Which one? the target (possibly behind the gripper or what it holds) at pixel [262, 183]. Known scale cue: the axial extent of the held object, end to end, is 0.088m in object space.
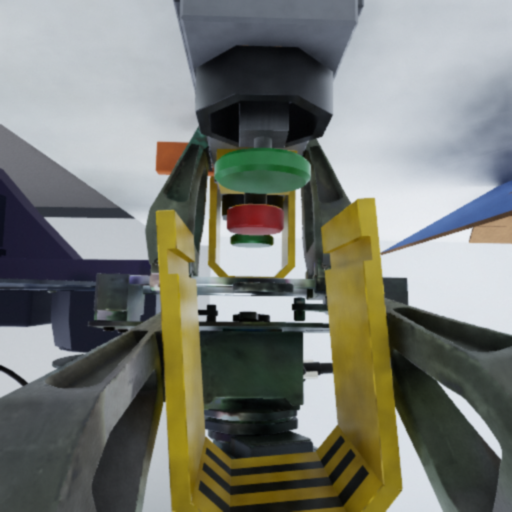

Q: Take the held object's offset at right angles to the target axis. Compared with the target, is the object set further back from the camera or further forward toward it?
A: Further forward
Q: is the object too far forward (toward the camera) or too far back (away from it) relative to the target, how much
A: too far forward, 3.2 mm
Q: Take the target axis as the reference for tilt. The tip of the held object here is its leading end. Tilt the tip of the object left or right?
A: Right
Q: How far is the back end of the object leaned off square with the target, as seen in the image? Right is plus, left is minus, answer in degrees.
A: 5°
